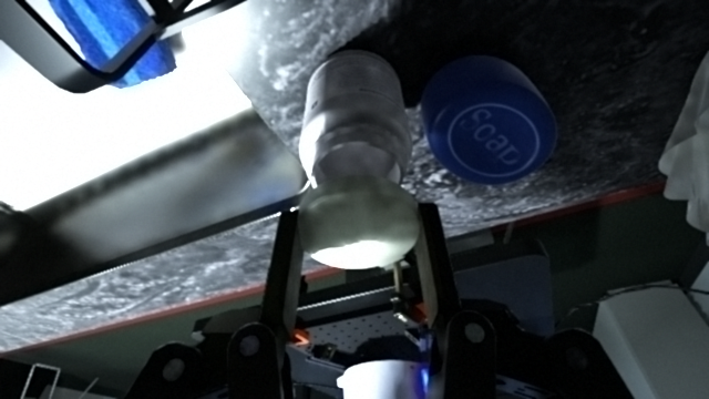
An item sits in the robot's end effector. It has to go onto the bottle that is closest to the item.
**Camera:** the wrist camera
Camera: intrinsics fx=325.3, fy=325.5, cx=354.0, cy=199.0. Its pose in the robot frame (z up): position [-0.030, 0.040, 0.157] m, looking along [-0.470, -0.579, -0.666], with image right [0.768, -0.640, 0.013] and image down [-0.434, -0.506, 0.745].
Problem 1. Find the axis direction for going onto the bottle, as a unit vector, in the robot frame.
[0.00, 0.00, -1.00]

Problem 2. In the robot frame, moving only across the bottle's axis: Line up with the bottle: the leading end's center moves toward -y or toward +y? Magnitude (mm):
1 mm +y

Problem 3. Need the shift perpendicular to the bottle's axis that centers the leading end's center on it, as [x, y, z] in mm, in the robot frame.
[1.2, 1.1, 0.0]

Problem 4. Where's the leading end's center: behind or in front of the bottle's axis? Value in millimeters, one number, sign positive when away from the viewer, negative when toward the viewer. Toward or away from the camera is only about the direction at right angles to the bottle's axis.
2

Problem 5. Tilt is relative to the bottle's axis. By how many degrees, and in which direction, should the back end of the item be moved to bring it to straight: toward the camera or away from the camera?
2°, away from the camera

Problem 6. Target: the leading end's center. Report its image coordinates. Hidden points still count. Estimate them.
[357, 218]

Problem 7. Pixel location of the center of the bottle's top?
[357, 178]

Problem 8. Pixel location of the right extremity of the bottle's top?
[404, 177]

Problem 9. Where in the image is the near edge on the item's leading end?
[356, 173]

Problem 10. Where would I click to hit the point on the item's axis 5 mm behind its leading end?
[358, 229]

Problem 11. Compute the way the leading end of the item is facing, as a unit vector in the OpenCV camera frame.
[-0.03, -0.72, 0.69]

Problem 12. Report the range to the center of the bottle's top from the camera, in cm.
13.0 cm

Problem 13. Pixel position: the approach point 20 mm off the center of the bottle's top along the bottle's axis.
[358, 218]

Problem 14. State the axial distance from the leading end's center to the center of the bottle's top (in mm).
19

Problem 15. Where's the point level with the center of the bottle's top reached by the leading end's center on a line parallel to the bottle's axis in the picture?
[356, 181]
